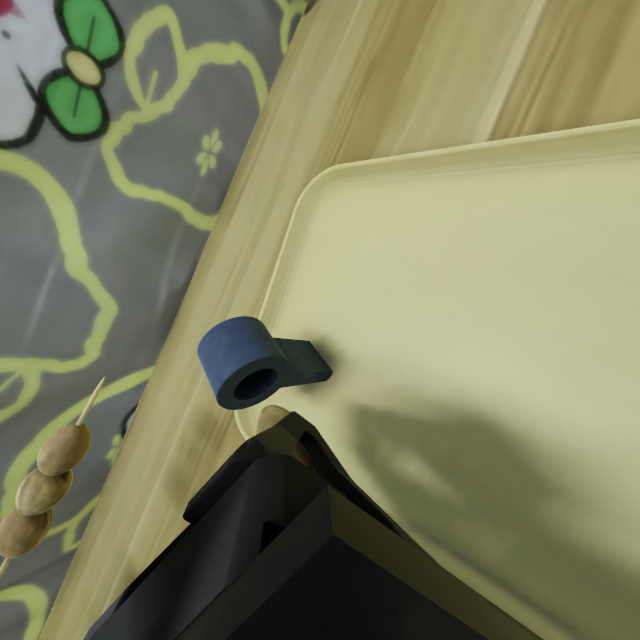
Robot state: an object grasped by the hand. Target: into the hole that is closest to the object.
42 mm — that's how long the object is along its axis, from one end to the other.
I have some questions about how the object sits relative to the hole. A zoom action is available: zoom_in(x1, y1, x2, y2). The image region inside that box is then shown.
zoom_in(210, 360, 310, 460)
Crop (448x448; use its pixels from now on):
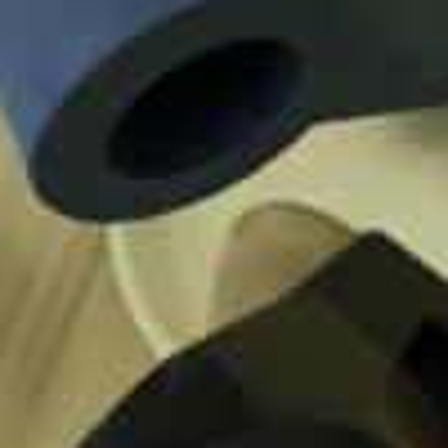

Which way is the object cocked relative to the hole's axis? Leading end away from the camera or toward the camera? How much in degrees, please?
toward, 4 degrees

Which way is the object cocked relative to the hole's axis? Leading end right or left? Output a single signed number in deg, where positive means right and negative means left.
2

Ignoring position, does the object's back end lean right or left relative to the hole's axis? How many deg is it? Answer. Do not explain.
left, 2 degrees

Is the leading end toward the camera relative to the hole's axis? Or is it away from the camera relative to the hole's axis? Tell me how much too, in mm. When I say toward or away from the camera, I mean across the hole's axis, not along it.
toward, 4.5 mm

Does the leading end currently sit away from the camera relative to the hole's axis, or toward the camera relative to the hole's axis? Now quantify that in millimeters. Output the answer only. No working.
toward, 4.5 mm
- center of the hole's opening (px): [205, 108]
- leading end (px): [251, 210]
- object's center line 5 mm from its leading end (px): [271, 250]
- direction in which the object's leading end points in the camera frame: [-0.51, -0.69, 0.51]
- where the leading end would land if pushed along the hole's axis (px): [189, 95]
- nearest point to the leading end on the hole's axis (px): [267, 222]
